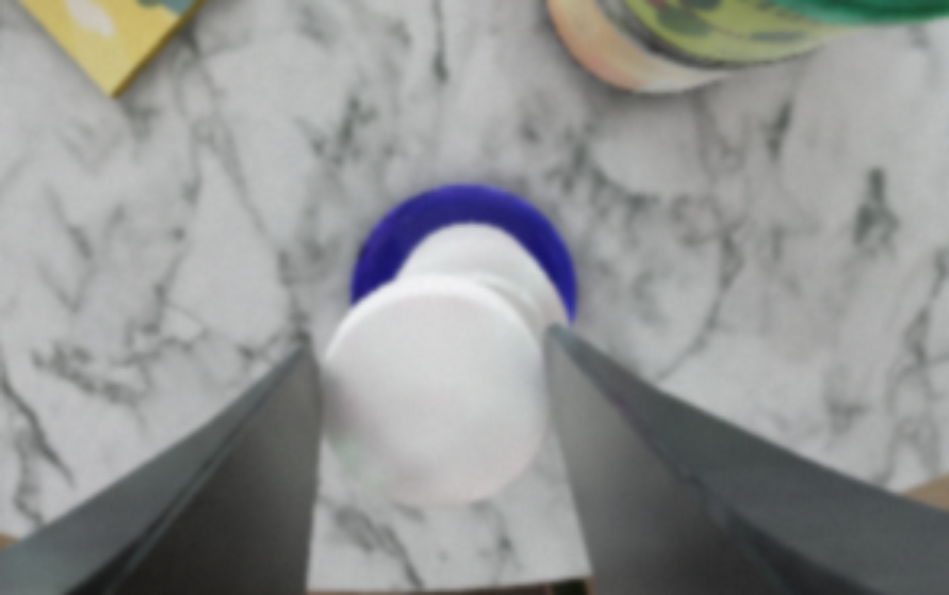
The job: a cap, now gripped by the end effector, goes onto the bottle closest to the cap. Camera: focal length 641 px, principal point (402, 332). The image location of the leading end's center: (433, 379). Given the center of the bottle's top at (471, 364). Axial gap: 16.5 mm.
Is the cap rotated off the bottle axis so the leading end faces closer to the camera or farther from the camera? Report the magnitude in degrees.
Closer, 4°
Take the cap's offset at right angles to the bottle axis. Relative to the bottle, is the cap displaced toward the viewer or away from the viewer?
Toward the viewer
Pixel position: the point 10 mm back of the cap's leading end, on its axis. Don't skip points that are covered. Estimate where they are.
(434, 398)
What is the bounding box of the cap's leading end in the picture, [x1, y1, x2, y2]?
[327, 274, 539, 474]
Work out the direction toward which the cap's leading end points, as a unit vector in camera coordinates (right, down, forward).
[0.02, -0.31, 0.95]
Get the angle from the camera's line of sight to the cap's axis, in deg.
22°
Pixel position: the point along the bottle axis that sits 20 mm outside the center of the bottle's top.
(473, 392)
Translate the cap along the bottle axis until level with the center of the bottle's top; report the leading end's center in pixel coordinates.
(436, 357)
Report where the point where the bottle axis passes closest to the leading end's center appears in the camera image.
(473, 386)
